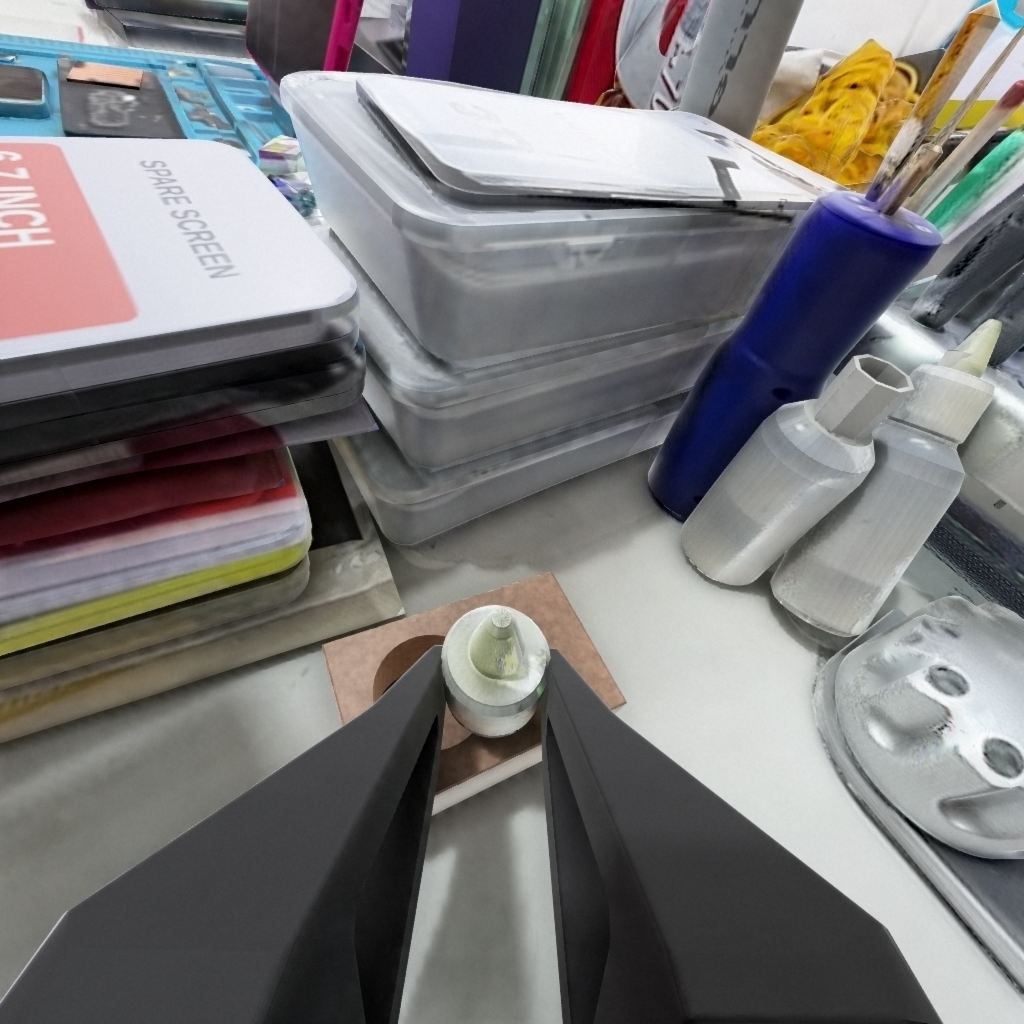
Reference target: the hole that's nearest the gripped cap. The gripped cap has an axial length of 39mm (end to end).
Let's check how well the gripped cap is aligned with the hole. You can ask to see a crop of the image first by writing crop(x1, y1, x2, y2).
crop(320, 540, 660, 880)
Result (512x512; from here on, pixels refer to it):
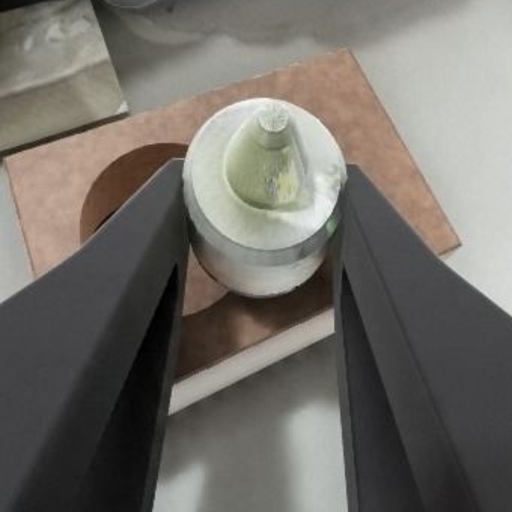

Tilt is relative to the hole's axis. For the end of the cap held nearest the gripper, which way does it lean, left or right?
left

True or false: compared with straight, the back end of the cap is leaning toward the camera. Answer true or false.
true

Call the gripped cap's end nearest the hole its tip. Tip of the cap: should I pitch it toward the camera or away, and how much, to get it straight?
Toward, 5°

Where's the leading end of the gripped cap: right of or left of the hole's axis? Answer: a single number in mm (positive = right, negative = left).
13.4
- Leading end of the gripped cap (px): (258,220)
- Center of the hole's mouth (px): (168,224)
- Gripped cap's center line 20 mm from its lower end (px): (262,173)
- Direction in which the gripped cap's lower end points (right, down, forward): [-0.06, 0.59, 0.80]
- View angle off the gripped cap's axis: 17 degrees
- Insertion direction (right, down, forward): [-0.20, 0.62, 0.76]
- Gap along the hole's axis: 7.3 mm
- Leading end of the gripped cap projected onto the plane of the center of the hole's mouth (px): (251,236)
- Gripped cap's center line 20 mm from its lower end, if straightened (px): (283,167)
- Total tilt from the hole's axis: 9 degrees
